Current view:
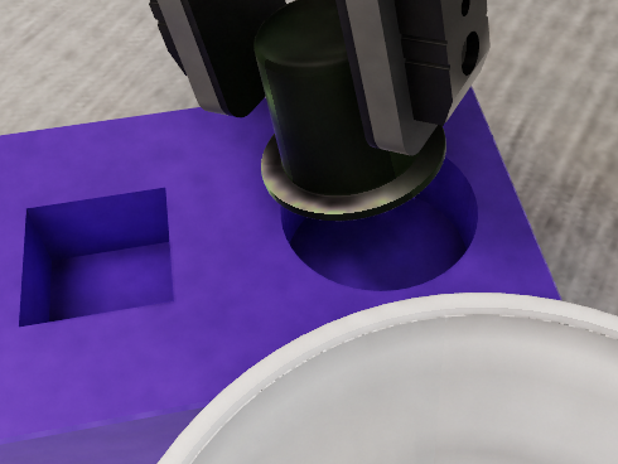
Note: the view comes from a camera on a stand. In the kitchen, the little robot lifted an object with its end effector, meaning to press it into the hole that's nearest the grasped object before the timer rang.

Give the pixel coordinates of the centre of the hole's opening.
(378, 207)
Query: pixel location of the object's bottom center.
(353, 155)
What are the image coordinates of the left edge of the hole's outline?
(280, 206)
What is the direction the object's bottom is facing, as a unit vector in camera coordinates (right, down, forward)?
[0.18, 0.73, 0.66]
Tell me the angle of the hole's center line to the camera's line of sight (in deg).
38°
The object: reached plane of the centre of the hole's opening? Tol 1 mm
No
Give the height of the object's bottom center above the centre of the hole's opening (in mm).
8.2 mm
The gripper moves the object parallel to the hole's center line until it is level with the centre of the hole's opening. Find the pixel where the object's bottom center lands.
(353, 184)
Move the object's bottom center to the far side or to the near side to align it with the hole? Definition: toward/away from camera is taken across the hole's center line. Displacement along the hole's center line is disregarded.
Near side
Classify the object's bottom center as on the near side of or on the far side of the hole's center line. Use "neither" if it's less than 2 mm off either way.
Far side
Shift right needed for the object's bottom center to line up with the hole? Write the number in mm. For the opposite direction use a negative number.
+4.8
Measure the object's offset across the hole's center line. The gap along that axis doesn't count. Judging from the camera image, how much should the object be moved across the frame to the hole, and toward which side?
4.8 mm toward the right
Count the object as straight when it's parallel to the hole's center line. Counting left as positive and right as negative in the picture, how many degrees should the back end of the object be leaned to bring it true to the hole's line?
-10°
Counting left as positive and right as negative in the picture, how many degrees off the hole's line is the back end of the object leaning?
10°
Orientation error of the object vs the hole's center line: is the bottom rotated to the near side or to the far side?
Near side
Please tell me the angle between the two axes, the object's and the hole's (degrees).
13°
